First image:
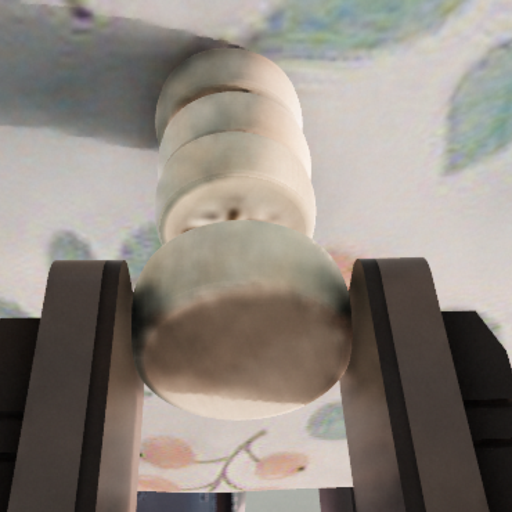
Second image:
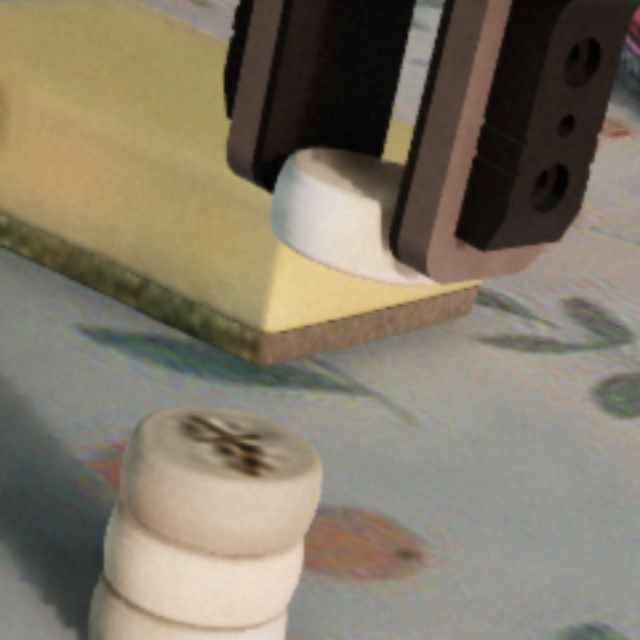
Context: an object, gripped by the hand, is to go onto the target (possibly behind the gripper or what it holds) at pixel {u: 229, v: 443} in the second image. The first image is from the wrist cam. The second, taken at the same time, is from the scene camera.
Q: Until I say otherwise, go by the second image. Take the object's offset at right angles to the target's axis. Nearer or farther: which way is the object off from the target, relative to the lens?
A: Farther
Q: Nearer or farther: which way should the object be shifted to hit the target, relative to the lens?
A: Nearer
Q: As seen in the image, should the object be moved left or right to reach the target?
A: Left
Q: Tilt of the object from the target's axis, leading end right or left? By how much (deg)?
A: left, 3 degrees
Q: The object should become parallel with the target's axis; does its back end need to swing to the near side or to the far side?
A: near side
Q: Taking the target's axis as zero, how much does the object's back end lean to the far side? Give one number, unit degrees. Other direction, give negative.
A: 3
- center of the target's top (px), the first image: [236, 234]
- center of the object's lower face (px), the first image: [240, 293]
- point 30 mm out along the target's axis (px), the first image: [242, 405]
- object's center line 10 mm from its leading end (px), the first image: [243, 361]
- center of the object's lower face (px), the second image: [359, 253]
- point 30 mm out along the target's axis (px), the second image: [278, 221]
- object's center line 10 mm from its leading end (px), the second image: [381, 179]
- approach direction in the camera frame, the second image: [-0.25, 0.91, 0.32]
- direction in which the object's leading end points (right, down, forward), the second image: [-0.30, 0.92, 0.26]
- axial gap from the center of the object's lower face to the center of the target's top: 24.3 mm
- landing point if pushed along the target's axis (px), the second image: [319, 426]
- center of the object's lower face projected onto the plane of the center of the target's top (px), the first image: [236, 153]
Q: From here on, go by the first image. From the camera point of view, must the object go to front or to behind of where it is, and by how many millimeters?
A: To behind, 15.7 mm
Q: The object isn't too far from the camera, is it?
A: No, it isn't.
